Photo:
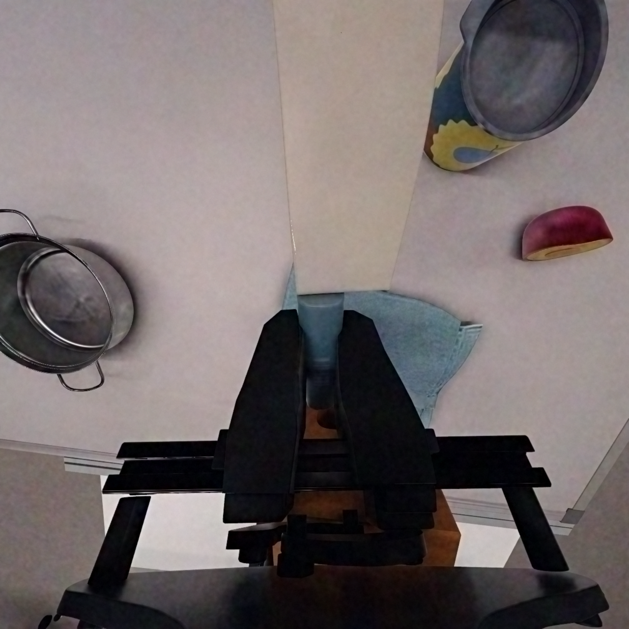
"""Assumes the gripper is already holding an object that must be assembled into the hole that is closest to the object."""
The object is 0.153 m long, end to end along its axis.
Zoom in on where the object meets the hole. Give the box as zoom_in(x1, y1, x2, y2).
zoom_in(240, 290, 400, 450)
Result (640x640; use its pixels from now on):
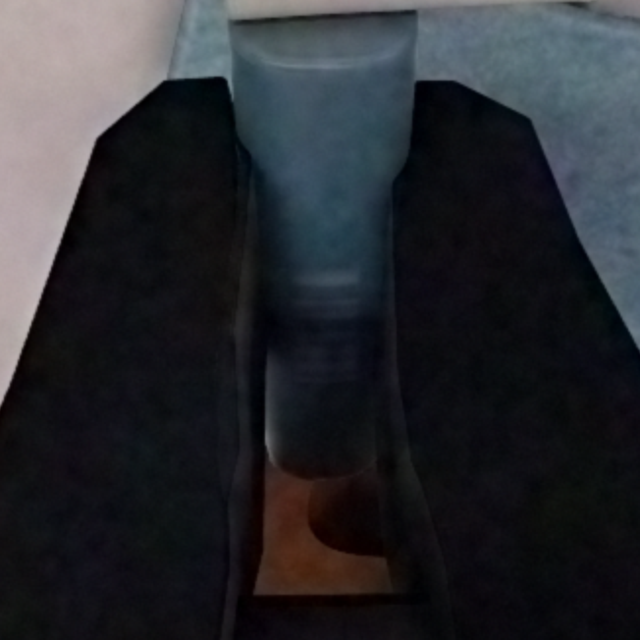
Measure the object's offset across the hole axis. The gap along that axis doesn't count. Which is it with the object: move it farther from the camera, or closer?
Move it closer to the camera, 2 mm.
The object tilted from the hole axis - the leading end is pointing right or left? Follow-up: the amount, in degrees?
0°
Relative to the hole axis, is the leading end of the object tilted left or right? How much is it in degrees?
0°
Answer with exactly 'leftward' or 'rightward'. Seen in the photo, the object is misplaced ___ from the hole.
leftward
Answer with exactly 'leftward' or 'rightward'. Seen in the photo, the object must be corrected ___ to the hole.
rightward
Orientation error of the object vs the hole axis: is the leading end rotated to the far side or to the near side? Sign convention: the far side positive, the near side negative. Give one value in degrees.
26
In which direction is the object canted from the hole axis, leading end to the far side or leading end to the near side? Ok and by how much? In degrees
26° to the far side
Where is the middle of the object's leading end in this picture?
[323, 476]
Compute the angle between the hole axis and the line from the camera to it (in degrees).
51
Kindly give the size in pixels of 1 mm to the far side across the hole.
5.8
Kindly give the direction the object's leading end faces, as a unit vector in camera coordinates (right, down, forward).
[0.02, 0.75, 0.66]
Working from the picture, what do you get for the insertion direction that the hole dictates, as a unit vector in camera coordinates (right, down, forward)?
[0.00, 0.96, 0.27]
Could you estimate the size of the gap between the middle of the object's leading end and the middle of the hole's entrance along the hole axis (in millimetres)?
2
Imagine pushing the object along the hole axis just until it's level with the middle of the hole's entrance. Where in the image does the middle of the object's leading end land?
[323, 492]
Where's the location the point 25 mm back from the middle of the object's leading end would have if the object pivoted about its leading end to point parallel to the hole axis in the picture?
[325, 286]
